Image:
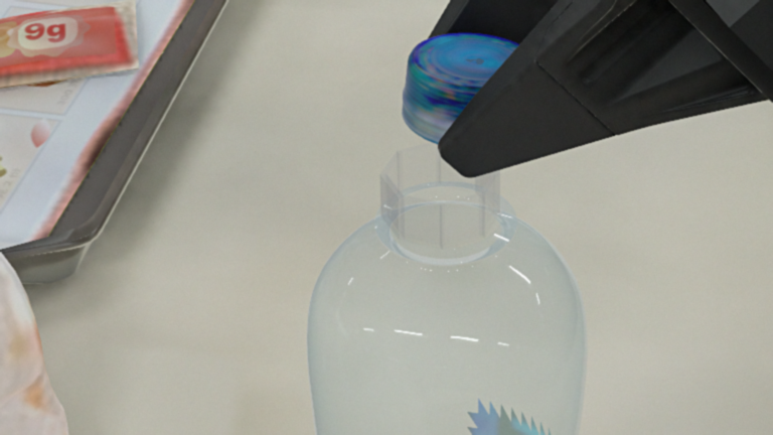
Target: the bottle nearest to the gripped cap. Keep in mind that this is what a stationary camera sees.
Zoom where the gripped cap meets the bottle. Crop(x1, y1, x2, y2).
crop(320, 0, 650, 330)
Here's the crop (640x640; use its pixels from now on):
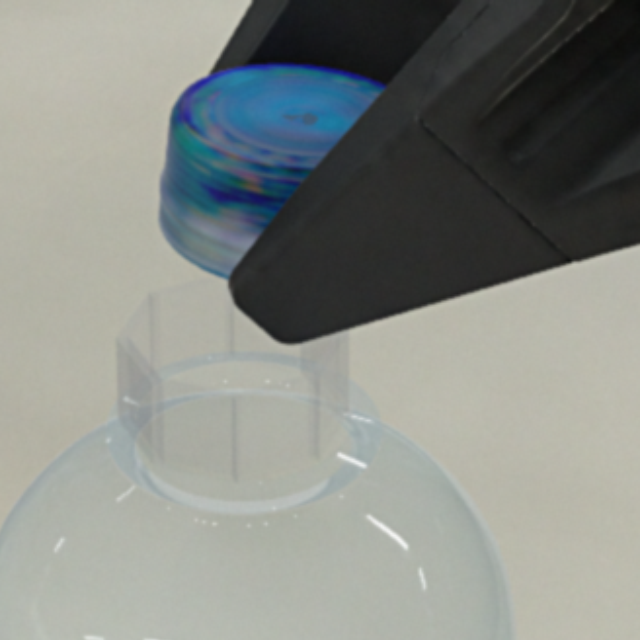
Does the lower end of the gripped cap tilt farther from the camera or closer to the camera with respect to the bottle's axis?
Closer
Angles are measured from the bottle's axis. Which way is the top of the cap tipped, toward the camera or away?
away
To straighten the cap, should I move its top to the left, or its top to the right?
Top to the left
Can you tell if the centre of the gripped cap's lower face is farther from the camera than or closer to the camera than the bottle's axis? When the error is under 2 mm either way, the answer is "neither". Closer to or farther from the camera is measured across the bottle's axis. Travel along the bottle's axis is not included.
Farther
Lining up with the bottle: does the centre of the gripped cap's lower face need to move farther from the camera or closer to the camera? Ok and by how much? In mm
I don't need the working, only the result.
Closer, 14.9 mm
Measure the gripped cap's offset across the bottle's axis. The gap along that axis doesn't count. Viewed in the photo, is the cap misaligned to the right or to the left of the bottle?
Right
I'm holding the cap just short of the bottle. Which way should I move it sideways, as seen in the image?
Left.
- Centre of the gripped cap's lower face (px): [290, 231]
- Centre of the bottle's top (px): [232, 334]
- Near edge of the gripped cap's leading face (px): [293, 294]
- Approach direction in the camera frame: [0.02, 0.82, 0.57]
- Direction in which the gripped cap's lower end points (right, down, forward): [-0.07, 0.86, 0.50]
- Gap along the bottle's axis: 5.0 mm
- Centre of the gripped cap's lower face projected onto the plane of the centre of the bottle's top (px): [290, 266]
